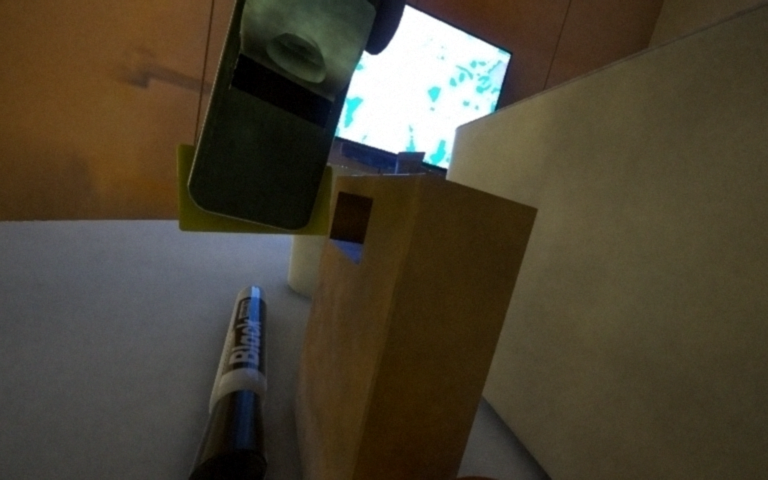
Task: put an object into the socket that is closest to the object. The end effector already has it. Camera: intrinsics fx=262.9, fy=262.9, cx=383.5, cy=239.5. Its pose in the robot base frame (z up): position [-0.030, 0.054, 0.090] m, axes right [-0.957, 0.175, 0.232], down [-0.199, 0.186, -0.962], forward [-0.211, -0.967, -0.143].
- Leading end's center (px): (317, 197)
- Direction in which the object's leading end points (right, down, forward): [0.90, 0.02, 0.44]
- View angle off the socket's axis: 72°
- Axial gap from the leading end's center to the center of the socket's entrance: 10.4 mm
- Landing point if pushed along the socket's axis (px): (351, 204)
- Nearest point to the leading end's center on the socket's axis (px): (312, 215)

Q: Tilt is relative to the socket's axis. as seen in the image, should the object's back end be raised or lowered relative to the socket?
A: it should be raised.

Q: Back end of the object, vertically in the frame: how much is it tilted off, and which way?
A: 7°, down

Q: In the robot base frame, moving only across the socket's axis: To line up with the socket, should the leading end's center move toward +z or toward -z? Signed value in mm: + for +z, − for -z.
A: -5.6

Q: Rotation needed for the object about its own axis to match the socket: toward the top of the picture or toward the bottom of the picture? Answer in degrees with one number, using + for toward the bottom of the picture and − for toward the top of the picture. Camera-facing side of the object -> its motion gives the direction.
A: 0

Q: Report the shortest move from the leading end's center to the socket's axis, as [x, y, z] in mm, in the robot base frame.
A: [0.3, -1.0, -5.6]

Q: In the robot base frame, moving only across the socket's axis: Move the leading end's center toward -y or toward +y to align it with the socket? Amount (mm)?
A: -y, 1.0 mm
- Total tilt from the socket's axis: 7°
